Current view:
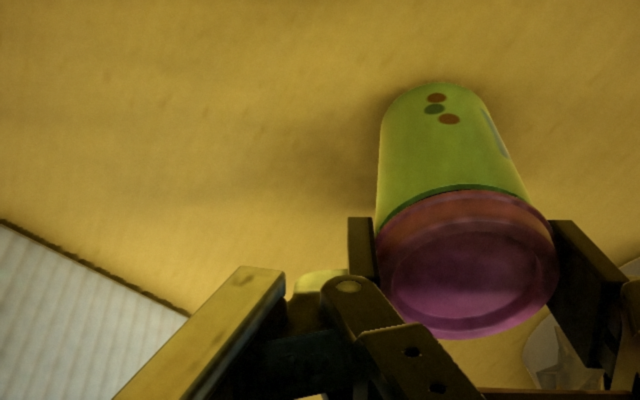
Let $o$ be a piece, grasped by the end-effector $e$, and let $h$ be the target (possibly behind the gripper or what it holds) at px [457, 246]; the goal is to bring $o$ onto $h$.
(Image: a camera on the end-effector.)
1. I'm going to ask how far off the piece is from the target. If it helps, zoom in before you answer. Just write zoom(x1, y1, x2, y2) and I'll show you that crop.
zoom(300, 70, 630, 400)
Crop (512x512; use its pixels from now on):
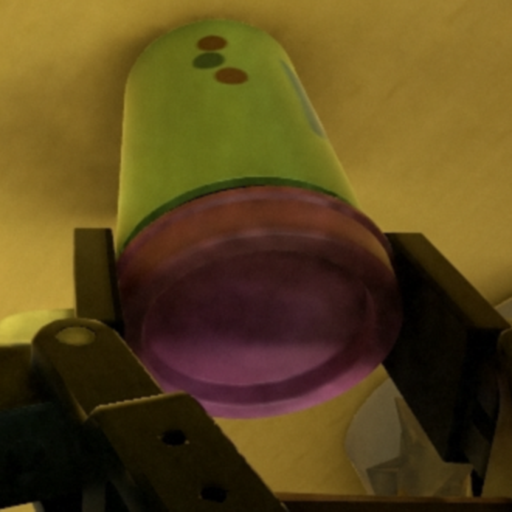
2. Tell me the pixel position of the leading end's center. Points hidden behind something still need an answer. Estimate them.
(248, 293)
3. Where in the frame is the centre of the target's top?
(244, 274)
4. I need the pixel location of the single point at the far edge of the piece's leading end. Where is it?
(265, 380)
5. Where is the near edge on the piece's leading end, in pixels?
(228, 188)
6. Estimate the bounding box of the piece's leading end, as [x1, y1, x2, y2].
[106, 185, 394, 382]
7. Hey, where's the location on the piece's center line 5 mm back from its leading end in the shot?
(253, 315)
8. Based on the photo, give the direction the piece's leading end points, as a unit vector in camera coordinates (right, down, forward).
[0.02, -0.65, 0.76]
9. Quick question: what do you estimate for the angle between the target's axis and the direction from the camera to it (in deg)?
47.4 degrees
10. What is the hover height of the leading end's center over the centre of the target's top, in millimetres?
3 mm
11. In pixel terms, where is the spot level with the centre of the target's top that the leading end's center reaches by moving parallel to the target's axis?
(246, 281)
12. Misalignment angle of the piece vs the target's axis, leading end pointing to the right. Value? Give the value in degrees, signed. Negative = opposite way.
-0.9
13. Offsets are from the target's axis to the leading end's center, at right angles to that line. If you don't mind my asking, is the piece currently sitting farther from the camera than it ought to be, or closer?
farther
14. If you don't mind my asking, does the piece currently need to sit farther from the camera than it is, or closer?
closer
